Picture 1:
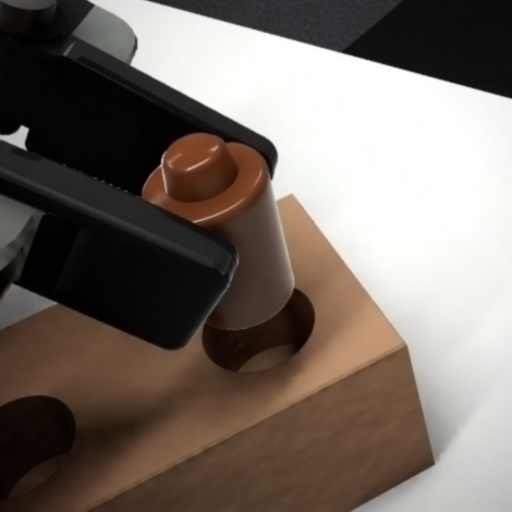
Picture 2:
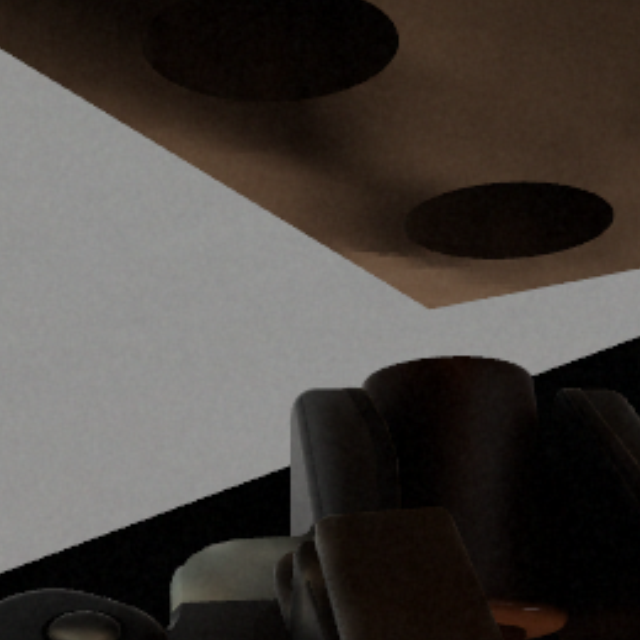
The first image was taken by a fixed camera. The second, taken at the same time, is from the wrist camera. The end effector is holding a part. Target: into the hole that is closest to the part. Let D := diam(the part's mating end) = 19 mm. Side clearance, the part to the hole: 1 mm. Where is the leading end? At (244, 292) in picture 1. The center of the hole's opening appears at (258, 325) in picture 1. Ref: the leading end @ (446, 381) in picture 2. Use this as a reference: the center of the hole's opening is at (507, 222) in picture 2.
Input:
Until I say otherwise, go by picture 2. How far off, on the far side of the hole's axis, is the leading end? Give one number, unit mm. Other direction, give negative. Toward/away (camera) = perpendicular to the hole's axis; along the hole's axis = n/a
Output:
2.1
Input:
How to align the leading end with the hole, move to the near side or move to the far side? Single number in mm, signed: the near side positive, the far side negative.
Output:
2.1
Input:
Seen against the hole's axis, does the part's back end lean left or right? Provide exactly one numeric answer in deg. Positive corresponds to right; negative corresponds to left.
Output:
1.4
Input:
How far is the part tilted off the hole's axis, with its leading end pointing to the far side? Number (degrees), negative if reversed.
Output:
0.2
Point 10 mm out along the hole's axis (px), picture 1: (243, 287)
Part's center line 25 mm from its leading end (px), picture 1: (201, 175)
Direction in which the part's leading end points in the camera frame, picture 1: [0.20, 0.76, 0.62]
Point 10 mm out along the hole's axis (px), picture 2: (513, 316)
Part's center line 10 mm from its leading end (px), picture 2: (453, 480)
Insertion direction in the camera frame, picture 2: [0.02, -0.92, 0.40]
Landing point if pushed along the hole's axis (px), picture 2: (438, 233)
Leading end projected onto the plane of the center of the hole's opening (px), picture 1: (268, 353)
